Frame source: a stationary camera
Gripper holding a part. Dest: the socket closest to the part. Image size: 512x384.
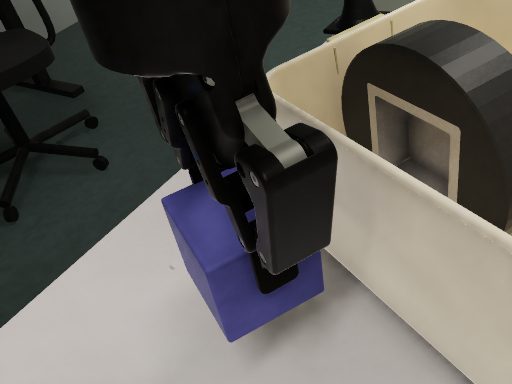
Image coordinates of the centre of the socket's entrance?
(410, 156)

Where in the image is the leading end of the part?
(291, 221)

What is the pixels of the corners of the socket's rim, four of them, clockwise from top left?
(374, 94), (450, 134), (447, 219), (380, 172)

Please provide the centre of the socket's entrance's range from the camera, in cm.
31.5 cm

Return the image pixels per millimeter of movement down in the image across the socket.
1.7

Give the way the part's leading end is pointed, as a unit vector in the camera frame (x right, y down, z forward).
[0.87, -0.41, 0.27]

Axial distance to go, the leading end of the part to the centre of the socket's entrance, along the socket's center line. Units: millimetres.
85.2 mm

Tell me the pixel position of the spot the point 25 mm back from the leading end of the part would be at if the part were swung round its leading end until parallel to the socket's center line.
(252, 243)

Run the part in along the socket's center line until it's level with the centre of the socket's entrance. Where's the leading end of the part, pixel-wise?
(412, 155)

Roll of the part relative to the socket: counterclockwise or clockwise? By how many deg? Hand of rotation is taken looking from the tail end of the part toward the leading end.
4.1° clockwise

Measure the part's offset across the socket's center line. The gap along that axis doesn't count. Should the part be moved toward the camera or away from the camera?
away from the camera

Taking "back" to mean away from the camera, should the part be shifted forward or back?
back
